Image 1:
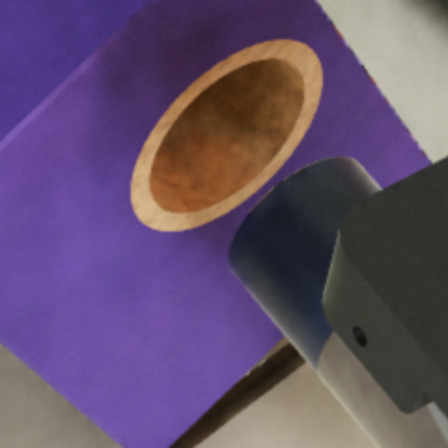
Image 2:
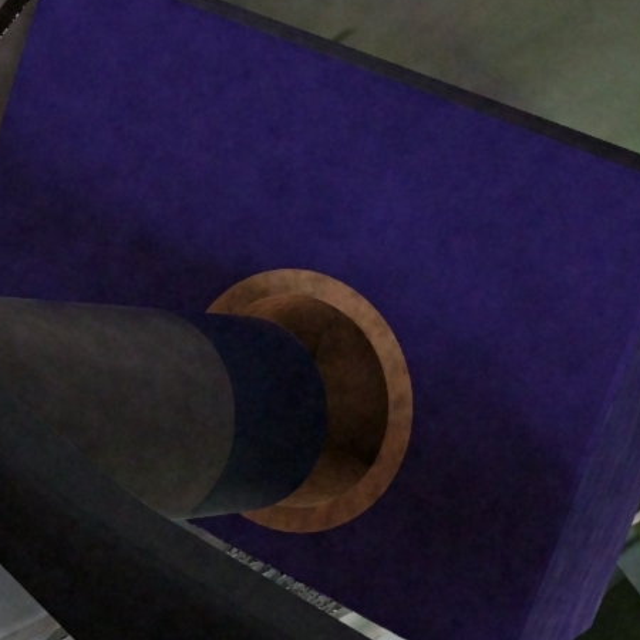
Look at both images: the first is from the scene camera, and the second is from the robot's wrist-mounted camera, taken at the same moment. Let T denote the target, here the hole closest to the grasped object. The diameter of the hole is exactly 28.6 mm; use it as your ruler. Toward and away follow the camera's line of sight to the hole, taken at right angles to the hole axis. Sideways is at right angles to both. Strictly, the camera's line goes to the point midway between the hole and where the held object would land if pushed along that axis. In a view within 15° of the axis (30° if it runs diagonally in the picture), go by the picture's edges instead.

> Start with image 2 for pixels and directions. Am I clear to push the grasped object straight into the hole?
No. Swing the grasped object's back end 5° toward the bottom of the picture, pivoting on its leading end. Shift the grasped object 3.0 mm further from the camera. Then slide it straight in.
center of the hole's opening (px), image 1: (228, 136)
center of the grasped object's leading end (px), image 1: (294, 216)
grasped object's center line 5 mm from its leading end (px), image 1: (315, 240)
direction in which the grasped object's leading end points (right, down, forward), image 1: [-0.60, -0.70, 0.38]
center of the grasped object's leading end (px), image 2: (243, 412)
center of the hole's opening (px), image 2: (291, 400)
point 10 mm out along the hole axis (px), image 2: (255, 407)
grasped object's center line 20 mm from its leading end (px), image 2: (153, 415)
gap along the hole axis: 18.6 mm
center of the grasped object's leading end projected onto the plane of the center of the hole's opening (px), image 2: (311, 399)
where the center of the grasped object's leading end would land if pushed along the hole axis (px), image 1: (214, 136)
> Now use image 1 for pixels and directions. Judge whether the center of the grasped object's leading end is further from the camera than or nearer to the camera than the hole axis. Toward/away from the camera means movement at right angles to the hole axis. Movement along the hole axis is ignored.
nearer
